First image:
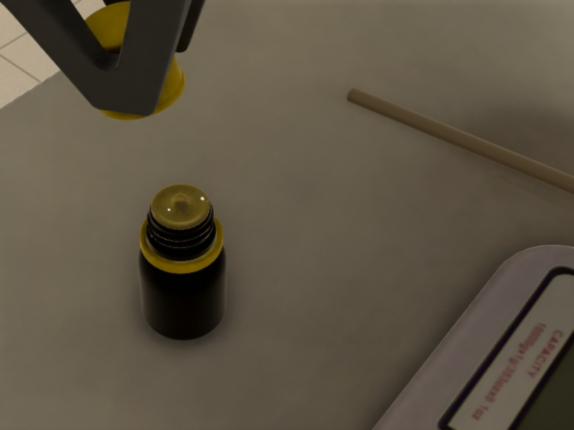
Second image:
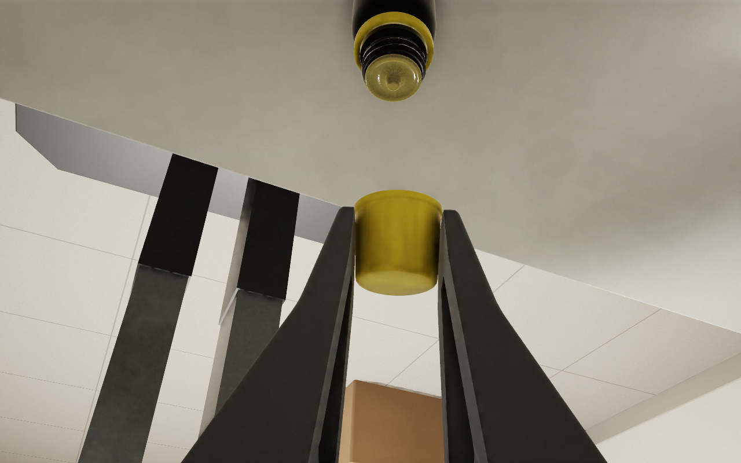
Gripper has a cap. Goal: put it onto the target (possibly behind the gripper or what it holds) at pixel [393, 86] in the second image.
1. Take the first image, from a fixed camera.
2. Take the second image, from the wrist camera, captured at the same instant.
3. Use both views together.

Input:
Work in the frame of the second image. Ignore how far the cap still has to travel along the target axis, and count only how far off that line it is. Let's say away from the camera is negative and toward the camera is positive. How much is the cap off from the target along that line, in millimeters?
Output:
-8.2 mm
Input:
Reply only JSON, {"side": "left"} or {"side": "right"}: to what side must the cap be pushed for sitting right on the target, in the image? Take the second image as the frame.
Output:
{"side": "left"}
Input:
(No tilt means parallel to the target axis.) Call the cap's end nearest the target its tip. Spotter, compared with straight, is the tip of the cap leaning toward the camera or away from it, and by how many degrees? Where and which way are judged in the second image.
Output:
Toward the camera, 14°
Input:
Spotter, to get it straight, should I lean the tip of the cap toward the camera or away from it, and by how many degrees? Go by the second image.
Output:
Away from the camera, 14°
